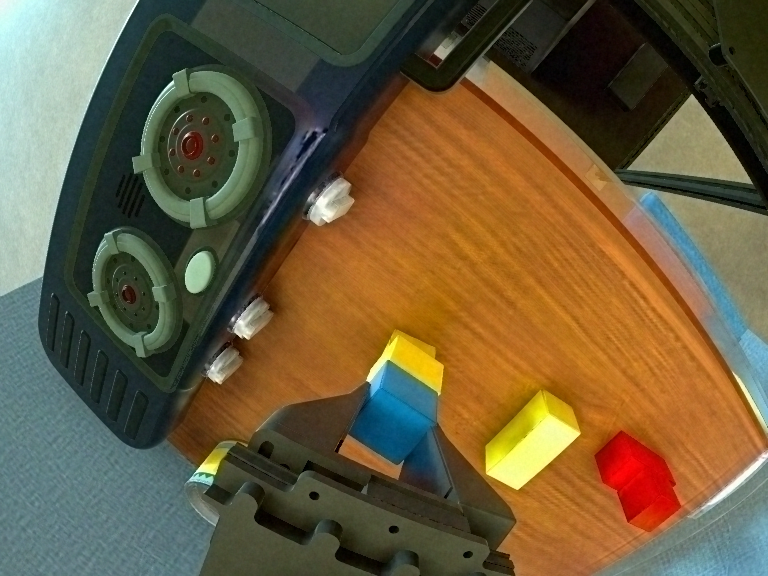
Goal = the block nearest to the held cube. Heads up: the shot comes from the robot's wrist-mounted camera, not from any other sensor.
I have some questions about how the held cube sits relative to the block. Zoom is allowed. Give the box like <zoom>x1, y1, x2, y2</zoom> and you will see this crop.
<zoom>310, 320, 450, 460</zoom>
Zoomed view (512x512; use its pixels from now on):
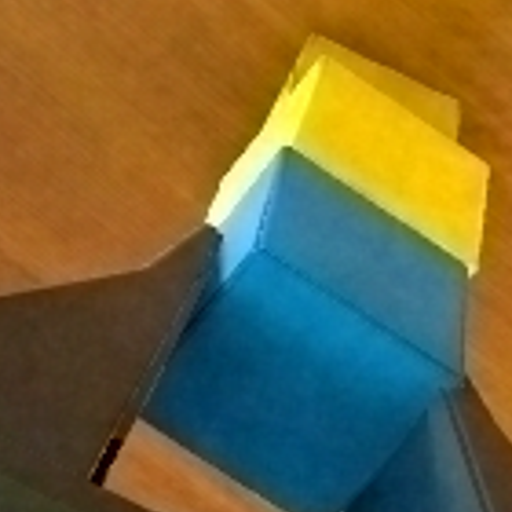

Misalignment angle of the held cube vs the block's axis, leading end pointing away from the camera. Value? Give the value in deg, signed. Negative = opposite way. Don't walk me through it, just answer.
6

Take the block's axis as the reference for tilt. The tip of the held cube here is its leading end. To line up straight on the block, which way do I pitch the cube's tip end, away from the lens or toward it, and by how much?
Toward the lens, 6°

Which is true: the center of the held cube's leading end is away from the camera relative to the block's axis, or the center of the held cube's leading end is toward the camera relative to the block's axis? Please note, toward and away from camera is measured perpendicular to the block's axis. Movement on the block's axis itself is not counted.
Toward

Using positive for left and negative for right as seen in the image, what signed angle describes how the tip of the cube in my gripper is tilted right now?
2°

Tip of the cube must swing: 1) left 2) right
2

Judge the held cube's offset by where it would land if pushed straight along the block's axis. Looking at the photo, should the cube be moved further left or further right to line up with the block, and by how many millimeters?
Further right, 0.9 mm

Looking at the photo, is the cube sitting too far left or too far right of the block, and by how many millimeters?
Too far left, 0.9 mm

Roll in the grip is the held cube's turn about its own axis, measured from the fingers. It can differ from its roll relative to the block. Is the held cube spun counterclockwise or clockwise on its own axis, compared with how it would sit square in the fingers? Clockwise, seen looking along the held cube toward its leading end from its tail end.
Clockwise

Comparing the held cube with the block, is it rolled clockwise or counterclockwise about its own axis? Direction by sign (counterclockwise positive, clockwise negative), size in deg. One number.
-1

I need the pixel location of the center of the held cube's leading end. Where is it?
(316, 278)

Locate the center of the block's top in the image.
(323, 278)

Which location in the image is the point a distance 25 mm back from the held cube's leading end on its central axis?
(292, 379)

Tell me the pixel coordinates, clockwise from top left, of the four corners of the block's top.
(287, 141), (481, 269), (355, 402), (173, 285)

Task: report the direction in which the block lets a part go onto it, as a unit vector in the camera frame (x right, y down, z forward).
[0.20, -0.31, 0.93]

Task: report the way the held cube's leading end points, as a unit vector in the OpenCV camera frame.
[0.14, -0.22, 0.97]

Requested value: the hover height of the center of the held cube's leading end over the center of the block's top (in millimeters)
2.9 mm

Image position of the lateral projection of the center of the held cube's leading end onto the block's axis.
(319, 290)

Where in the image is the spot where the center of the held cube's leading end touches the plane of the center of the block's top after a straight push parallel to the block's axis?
(319, 266)
